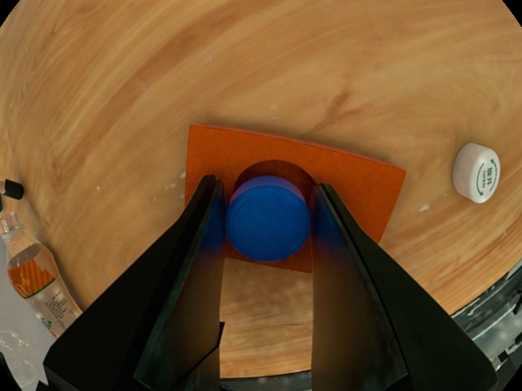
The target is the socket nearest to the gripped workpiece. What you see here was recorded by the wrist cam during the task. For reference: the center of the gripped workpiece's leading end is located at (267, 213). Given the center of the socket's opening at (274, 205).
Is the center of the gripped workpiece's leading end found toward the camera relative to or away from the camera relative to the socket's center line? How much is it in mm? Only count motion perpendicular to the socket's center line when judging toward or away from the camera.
3.0 mm away
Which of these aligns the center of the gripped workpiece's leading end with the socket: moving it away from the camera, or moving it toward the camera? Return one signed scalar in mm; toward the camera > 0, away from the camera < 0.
+3.0
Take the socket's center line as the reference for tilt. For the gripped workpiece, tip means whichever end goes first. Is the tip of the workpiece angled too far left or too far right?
Too far left
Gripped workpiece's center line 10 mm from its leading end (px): (267, 226)
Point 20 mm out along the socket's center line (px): (271, 231)
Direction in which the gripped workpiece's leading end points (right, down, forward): [0.03, -0.35, 0.93]
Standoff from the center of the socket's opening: 2.1 mm
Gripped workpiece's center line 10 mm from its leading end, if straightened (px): (265, 226)
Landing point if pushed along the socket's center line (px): (268, 211)
